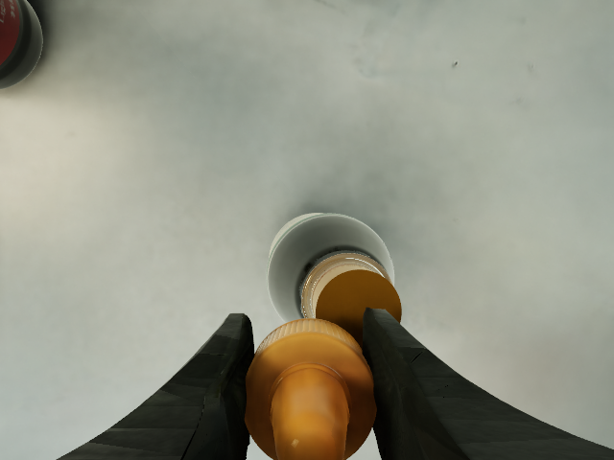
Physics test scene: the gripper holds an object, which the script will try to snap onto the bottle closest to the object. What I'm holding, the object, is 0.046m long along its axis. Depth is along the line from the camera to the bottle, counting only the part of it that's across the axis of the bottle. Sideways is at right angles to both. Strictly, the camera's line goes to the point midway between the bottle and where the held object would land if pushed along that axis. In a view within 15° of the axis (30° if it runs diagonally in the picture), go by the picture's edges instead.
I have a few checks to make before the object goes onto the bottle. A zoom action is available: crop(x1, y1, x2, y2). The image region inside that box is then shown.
crop(160, 180, 440, 460)
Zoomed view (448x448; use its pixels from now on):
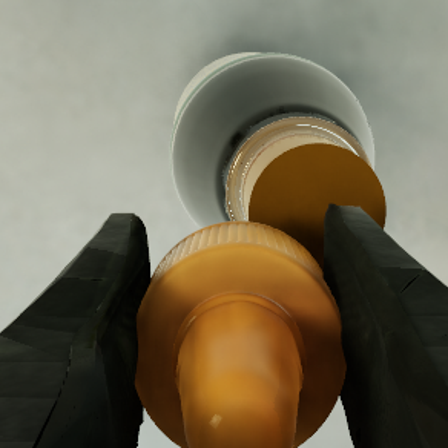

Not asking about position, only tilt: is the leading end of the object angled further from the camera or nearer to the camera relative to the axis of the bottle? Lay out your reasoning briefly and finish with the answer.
Leading end at (238, 316)
30 mm back along its center line: (239, 384)
If it were straight, that would be at (256, 408)
The difference has a component of 27.5 px nearer to the camera
At about 8.05 px/mm, that's 27.5 / 8.05 = 3.4 mm
Its tail end leans asin(3.4 / 30) = 7° that way, so its leading end points further from the camera
=> Further

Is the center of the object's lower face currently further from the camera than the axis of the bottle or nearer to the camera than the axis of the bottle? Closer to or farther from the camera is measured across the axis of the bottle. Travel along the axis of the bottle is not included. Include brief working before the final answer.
Leading end at (238, 316), bottle at (317, 212)
Gap along the axis ≈ 13.3 mm
Pushed straight on, it lands at (232, 289)
Its miss has a component of 34.9 px further from the camera
Scale that way ≈ 5.44 px/mm
Offset = 34.9 / 5.44 = 6.4 mm
=> Further

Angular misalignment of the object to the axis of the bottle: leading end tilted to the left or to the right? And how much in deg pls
Right, 1°
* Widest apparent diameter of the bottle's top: 141 px
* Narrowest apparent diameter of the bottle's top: 135 px
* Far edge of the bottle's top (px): (345, 275)
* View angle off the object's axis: 15°
